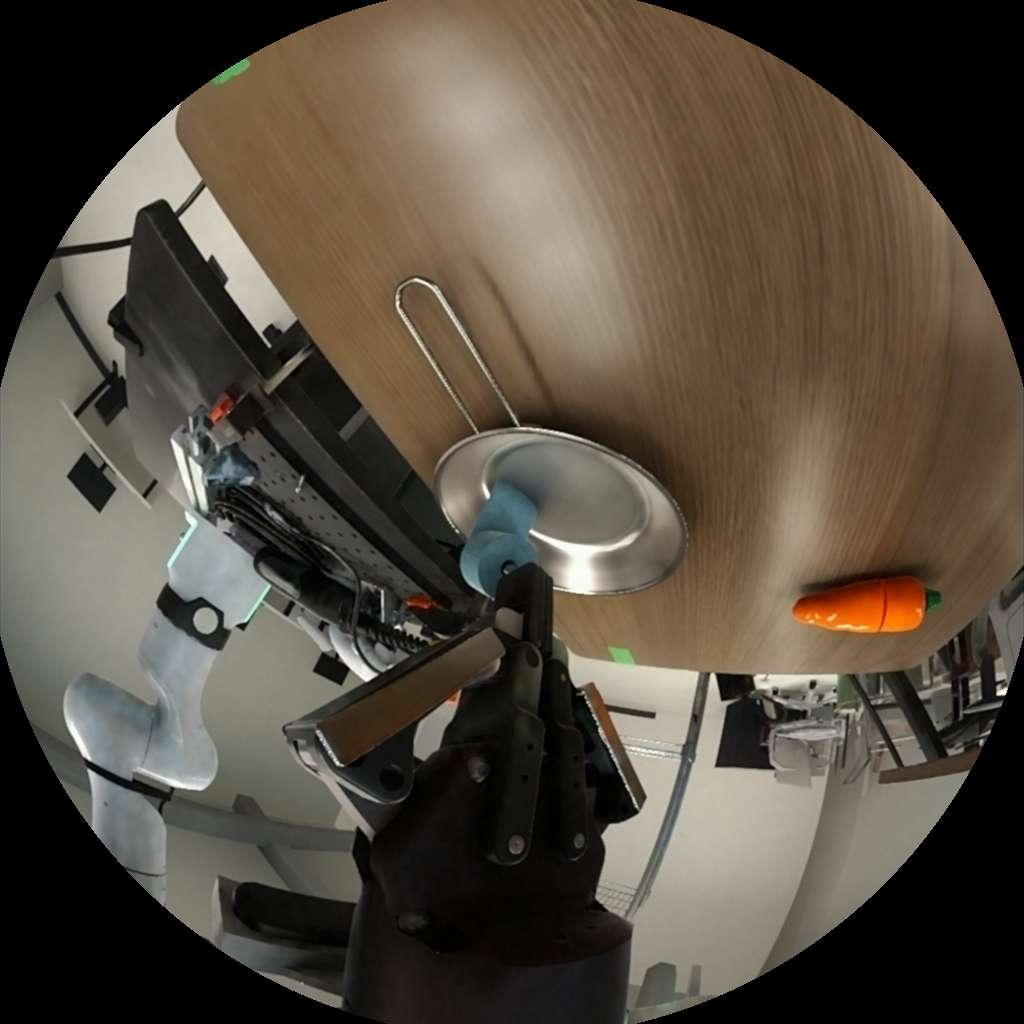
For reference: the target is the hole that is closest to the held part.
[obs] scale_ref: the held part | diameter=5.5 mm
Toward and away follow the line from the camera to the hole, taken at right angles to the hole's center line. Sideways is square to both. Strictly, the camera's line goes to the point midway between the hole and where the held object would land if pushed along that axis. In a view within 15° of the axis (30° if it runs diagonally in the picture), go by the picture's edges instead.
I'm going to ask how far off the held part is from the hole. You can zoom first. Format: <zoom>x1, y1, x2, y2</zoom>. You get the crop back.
<zoom>440, 520, 540, 620</zoom>
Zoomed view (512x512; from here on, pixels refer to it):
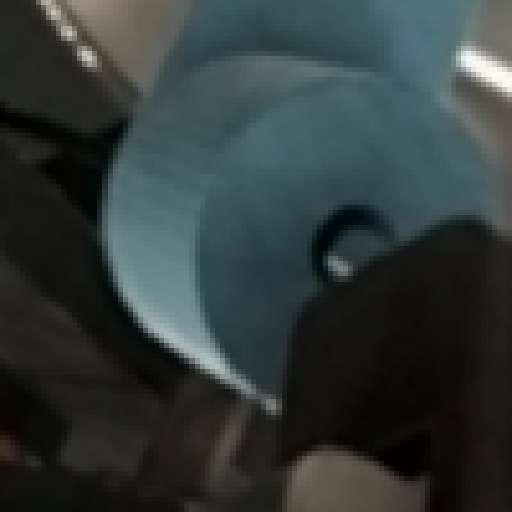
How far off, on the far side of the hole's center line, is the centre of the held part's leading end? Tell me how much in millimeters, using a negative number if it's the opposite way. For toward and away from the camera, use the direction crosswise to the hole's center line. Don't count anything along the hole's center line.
-1.9
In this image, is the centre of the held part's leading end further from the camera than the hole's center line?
No
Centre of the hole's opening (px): [355, 250]
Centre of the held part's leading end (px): [354, 258]
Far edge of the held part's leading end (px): [379, 268]
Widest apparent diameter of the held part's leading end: 63 px
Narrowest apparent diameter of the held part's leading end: 55 px
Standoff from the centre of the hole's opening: 3.9 mm
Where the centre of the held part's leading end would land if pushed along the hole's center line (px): [335, 250]
